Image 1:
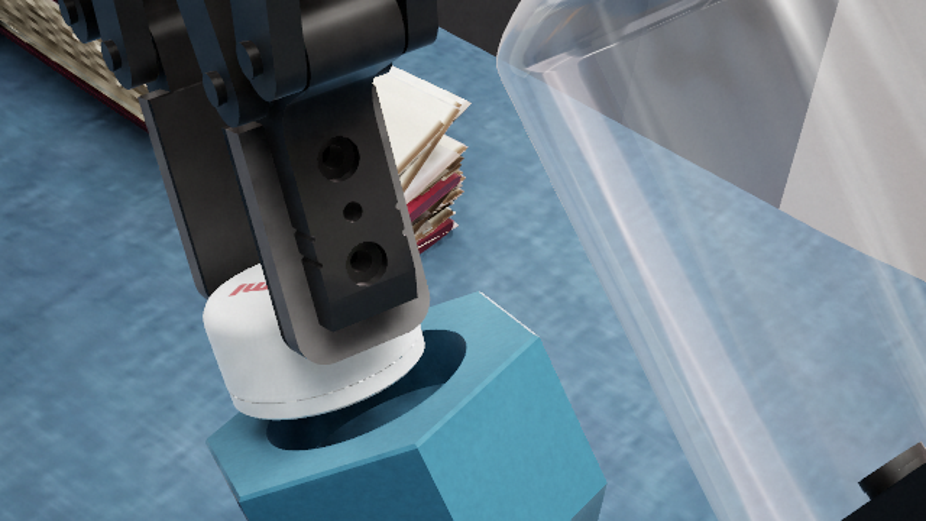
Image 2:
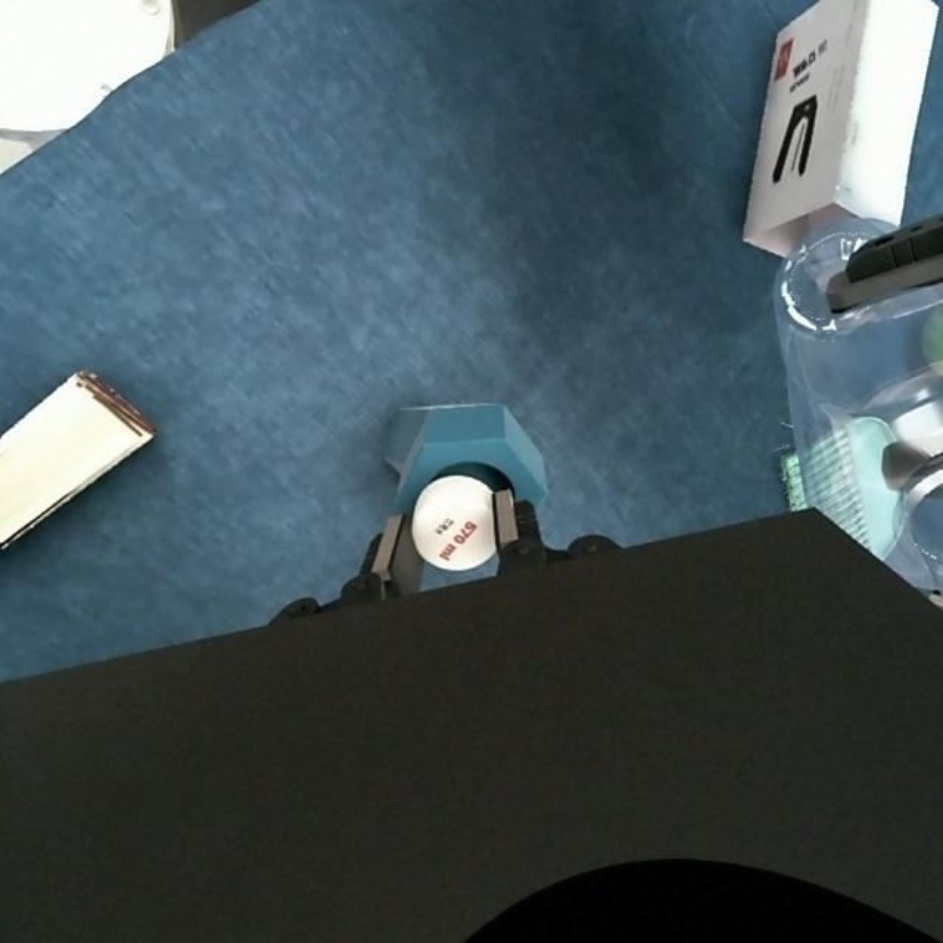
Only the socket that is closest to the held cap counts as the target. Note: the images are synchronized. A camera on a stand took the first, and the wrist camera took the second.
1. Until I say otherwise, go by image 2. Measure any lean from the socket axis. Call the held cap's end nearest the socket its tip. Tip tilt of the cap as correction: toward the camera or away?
As correction, the tip should be tilted 7.9° toward the camera.

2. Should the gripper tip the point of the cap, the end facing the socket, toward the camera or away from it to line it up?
Toward the camera

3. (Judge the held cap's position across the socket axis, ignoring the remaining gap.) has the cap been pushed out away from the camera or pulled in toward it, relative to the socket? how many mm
pushed out away from the camera, 4.5 mm

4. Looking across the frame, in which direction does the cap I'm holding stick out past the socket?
To the left.
